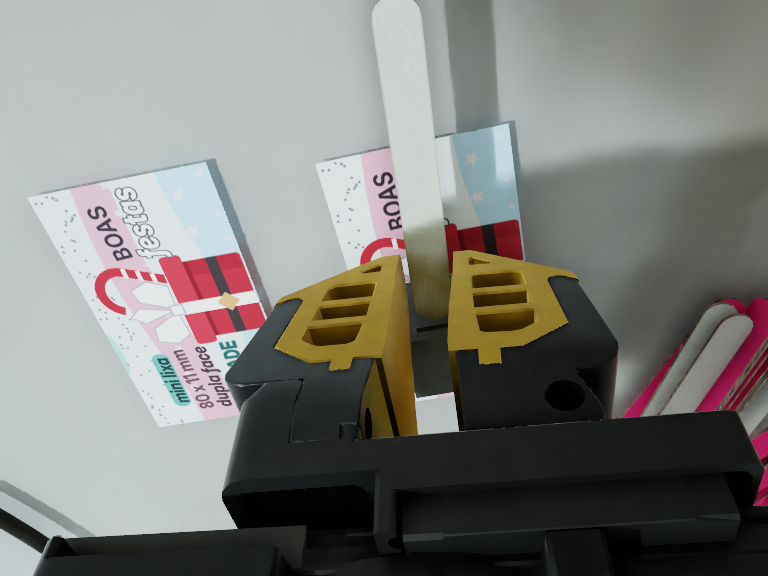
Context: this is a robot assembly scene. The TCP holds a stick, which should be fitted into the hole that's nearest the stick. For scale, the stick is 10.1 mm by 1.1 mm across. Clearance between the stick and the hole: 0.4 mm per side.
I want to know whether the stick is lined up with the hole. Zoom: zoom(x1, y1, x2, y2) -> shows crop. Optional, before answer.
zoom(360, 180, 530, 350)
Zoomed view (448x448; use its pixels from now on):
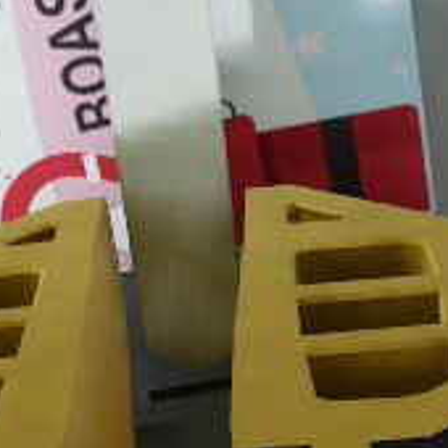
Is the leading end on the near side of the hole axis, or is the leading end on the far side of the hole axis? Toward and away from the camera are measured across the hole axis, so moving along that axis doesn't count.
far side
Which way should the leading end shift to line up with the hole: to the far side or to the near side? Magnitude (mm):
2.3 mm to the near side
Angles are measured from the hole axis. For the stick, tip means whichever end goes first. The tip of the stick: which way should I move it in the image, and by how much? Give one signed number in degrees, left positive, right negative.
-4°
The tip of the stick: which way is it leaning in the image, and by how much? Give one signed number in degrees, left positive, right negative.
4°
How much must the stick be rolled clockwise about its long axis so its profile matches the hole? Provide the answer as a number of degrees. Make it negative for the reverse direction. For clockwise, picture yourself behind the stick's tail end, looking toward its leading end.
0
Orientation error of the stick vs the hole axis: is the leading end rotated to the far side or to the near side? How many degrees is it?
1° to the near side
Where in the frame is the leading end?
x=198, y=363
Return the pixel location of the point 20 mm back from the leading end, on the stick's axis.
x=176, y=195
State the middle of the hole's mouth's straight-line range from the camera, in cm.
18.2 cm
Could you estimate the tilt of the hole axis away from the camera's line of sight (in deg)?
51
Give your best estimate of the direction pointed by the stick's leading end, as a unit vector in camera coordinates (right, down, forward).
[0.14, 0.81, 0.57]
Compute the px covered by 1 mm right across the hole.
10.1
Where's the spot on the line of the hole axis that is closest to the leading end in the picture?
x=200, y=377
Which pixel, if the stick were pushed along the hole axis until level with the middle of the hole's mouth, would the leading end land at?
x=200, y=373
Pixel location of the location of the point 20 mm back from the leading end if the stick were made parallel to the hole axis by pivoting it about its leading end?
x=161, y=199
